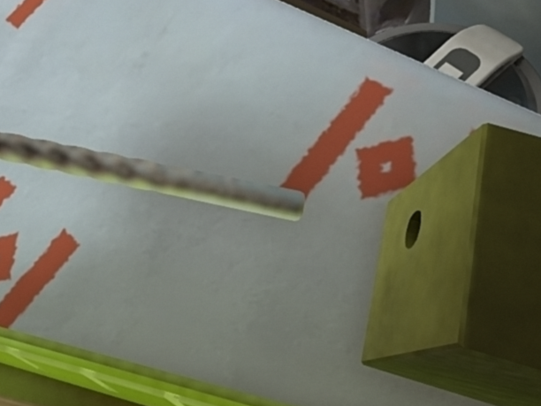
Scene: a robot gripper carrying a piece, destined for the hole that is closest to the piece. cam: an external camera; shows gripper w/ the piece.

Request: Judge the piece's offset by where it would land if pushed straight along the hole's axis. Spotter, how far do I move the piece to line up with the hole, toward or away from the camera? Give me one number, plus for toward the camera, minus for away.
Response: +1 mm
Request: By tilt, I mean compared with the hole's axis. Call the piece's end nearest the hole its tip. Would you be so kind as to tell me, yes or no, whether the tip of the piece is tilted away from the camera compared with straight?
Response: No
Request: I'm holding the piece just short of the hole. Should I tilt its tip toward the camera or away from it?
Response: Away from the camera.
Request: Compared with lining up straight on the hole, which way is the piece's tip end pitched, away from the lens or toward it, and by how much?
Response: Toward the lens, 2°
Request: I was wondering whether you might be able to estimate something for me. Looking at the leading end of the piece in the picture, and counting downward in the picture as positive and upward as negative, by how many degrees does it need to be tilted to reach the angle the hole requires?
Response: +5°
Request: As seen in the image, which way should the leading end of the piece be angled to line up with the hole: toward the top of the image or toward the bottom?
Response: bottom
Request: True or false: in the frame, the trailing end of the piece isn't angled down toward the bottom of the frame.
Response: False
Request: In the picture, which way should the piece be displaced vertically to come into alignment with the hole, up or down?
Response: Up
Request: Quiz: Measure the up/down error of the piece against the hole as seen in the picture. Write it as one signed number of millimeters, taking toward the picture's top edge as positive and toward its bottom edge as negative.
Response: -2 mm
